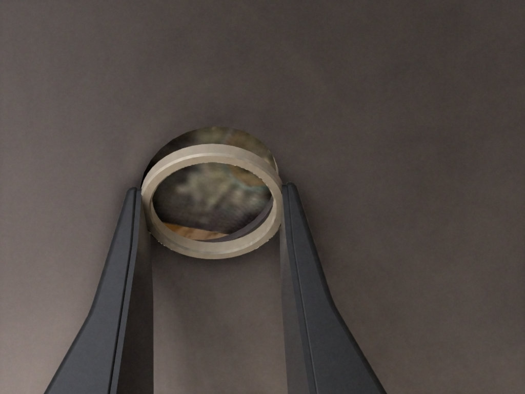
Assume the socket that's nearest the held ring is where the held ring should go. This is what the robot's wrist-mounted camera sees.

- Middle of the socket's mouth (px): (211,189)
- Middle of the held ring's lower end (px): (213,200)
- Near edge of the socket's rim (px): (191,129)
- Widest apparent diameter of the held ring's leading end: 144 px
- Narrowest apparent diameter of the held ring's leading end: 105 px
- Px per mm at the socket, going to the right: 4.6
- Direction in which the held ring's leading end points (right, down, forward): [-0.05, -0.68, 0.74]
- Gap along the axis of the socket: 4 mm
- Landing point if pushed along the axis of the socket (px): (209,189)
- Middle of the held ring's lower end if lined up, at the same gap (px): (215,200)
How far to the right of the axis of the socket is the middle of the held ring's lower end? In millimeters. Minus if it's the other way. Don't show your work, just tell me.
0
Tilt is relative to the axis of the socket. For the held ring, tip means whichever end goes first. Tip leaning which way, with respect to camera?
Toward the camera.
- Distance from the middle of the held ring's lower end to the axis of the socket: 0 mm
